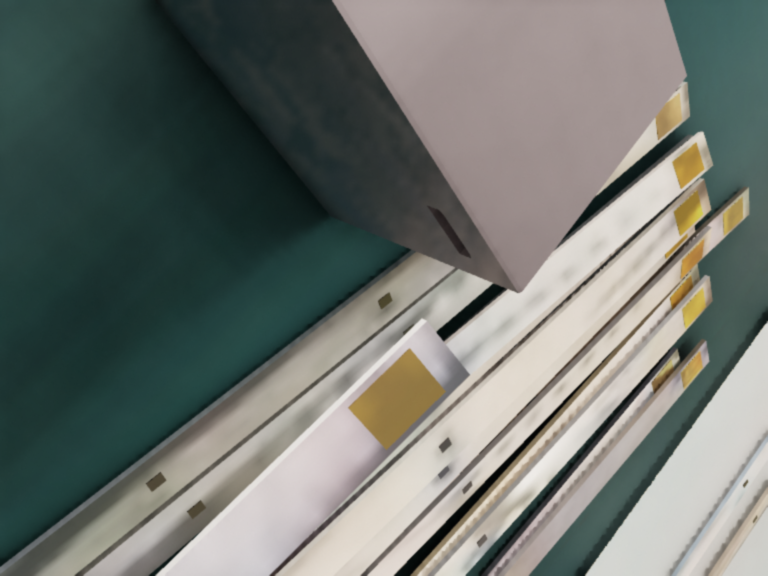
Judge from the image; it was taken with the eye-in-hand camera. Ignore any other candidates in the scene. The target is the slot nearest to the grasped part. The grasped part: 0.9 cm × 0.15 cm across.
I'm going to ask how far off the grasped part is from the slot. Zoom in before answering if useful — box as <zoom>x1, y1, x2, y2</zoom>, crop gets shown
<zoom>240, 110, 690, 560</zoom>
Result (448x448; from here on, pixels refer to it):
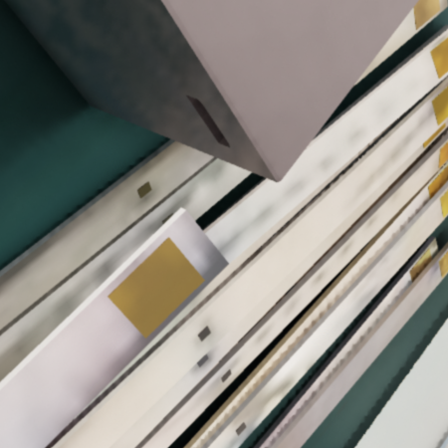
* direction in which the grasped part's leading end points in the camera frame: [0.72, -0.68, 0.17]
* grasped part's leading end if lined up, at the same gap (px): [143, 204]
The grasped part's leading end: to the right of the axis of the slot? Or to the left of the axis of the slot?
right
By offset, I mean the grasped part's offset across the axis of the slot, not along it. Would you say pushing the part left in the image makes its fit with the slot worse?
No
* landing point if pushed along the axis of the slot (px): [275, 145]
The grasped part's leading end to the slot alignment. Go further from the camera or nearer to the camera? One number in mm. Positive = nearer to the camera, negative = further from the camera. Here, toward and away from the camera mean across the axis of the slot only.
-8.0
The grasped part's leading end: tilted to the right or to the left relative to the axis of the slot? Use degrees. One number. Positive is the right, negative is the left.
8
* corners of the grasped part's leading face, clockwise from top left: [181, 207], [186, 209], [229, 263], [224, 260]
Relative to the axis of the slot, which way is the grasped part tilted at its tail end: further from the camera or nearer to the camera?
further
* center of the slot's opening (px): [209, 122]
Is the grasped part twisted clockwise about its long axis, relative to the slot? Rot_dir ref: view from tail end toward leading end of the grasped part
no
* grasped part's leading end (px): [205, 235]
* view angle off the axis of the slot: 71 degrees
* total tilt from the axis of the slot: 8 degrees
